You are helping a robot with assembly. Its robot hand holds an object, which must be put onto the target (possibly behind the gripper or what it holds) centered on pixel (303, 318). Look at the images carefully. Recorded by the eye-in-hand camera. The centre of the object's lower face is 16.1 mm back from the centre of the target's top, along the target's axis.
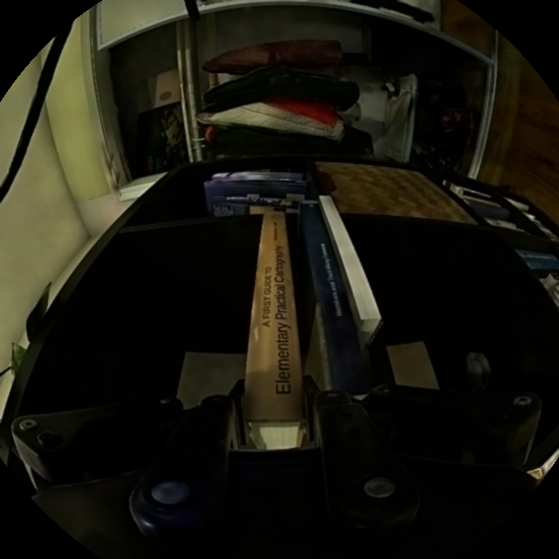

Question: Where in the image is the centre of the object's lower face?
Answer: [290, 330]
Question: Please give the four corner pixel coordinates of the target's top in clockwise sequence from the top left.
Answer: [298, 200], [328, 398], [304, 433], [295, 293]
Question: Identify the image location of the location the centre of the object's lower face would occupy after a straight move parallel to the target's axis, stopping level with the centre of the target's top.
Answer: [306, 330]
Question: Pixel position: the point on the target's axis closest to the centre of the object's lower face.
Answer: [289, 319]
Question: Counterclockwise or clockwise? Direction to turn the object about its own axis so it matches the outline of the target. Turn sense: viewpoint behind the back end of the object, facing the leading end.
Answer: Clockwise
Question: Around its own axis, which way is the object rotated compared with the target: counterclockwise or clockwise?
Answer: Counterclockwise
